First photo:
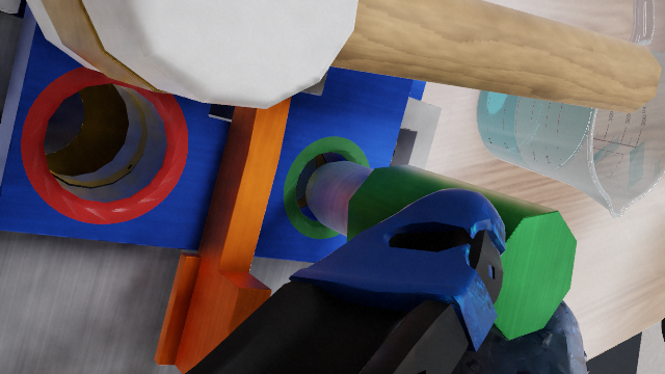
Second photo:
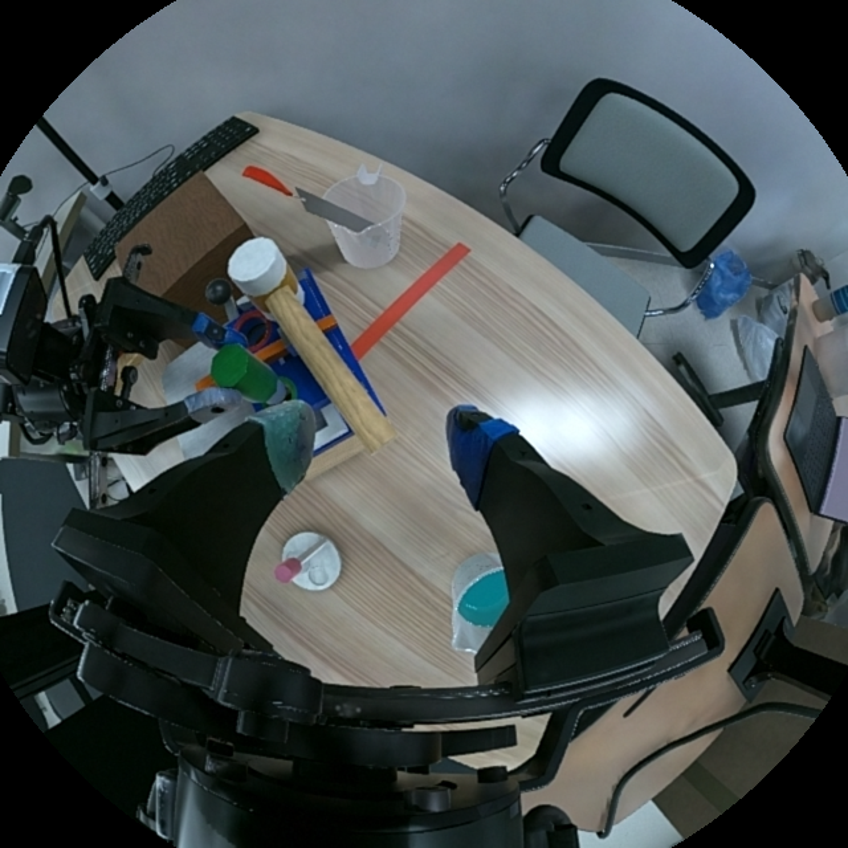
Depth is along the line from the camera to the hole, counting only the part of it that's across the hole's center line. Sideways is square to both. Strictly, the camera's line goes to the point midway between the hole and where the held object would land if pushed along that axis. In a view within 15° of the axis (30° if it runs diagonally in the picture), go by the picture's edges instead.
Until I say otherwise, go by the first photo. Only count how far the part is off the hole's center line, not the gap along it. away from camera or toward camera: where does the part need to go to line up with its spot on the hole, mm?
away from camera, 2 mm
